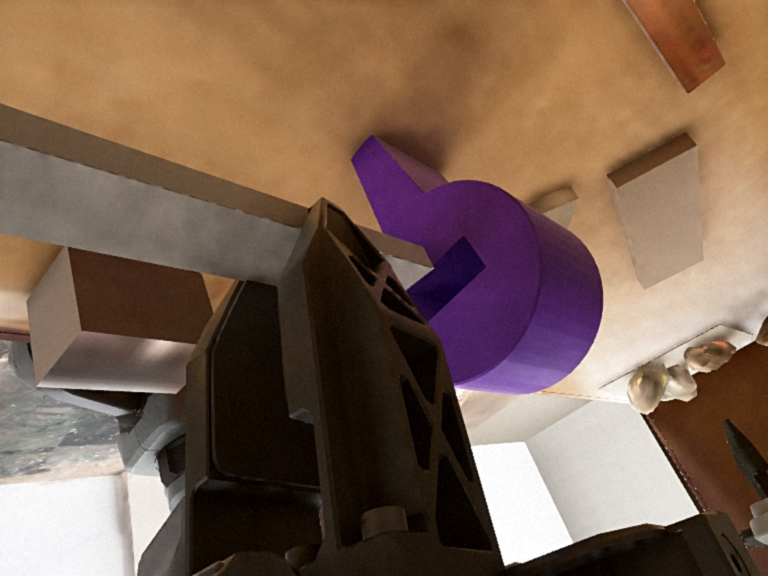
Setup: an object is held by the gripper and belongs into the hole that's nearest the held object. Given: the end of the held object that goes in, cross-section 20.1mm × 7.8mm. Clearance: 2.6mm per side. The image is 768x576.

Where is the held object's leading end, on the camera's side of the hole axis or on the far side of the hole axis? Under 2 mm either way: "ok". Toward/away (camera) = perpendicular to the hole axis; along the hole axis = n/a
Far side
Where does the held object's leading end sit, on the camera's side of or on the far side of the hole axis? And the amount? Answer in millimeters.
6 mm to the far side
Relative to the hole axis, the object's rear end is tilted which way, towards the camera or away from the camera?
Towards
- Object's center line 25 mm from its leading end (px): [343, 261]
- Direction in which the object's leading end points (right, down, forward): [0.61, 0.15, 0.77]
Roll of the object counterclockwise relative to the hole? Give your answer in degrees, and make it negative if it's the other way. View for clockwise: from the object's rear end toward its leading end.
-6
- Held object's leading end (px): [402, 278]
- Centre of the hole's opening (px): [444, 280]
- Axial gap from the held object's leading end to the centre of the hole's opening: 11 mm
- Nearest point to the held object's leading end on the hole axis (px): [421, 272]
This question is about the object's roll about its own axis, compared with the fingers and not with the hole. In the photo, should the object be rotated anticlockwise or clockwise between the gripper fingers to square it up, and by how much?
It should be rotated 2° clockwise between the fingers.
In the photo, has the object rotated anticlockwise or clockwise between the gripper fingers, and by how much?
It has rotated 2° anticlockwise between the fingers.
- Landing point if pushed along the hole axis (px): [425, 285]
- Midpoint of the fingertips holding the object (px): [283, 238]
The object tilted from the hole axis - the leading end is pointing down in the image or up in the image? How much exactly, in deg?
1° up
